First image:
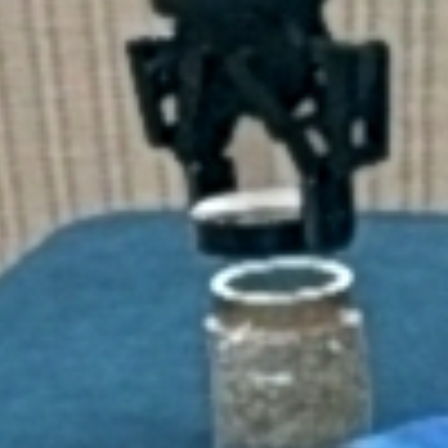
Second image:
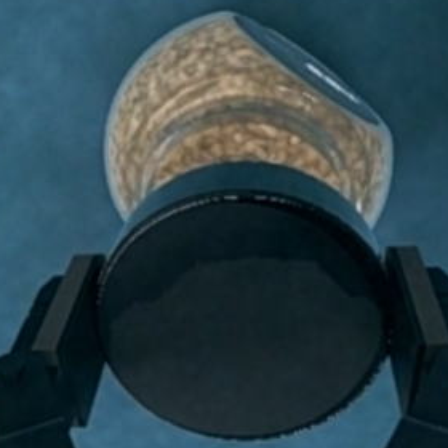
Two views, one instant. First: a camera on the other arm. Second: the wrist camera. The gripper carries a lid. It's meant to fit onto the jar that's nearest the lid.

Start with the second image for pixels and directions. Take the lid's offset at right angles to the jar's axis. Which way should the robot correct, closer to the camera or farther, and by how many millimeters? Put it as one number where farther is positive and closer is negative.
-7.1 mm
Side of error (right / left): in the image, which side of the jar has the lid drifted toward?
Right
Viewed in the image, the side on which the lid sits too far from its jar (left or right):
Right
